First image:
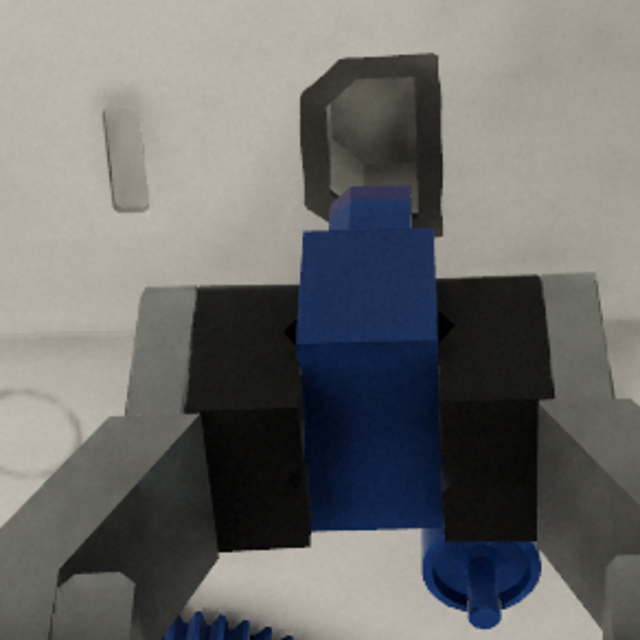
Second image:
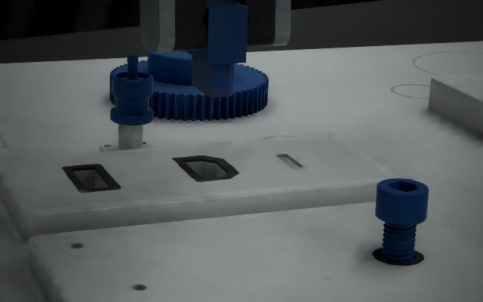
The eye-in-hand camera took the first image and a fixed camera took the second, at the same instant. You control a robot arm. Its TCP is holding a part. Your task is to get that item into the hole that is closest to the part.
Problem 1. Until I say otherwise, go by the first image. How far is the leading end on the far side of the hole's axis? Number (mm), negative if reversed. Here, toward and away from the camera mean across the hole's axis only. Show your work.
The first image: leading end at (372, 256), hole at (372, 149)
The second image: leading end at (213, 90), hole at (207, 167)
Let g be the gap along the axis, d the offset away from the first image's camera, and s the offset to the right in the first image
s ≈ 0.1 mm
In the first image it looks 10.6 mm out along the axis: 0.53 g + 0.85 d = 10.6
In the second image it looks 23.1 mm out along the axis: 0.95 g + 0.3 d - 0.1 s = 23.1
Solving: g = 25.4 mm, d = -3.4 mm
Answer: -3.4

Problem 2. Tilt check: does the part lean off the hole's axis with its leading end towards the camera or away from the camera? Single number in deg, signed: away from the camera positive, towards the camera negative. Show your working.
Leading end at (372, 256)
20 mm back along its center line: (371, 388)
If it were straight, that would be at (372, 386)
The difference has a component of 1.9 px away from the camera
At about 8.85 px/mm, that's 1.9 / 8.85 = 0.2 mm
Its back end leans asin(0.2 / 20) = 1° that way, so its leading end points towards the camera
Answer: -1
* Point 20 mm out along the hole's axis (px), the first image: (371, 254)
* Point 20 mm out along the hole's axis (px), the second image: (209, 104)
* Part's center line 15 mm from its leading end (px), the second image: (214, 40)
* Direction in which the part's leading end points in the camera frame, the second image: [-0.03, 0.96, 0.29]
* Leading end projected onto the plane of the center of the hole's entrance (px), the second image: (210, 171)
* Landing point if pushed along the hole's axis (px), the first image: (373, 123)

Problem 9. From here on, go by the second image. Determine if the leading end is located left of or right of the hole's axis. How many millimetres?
1.0 mm right

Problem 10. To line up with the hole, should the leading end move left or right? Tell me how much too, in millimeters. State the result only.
1.0 mm left
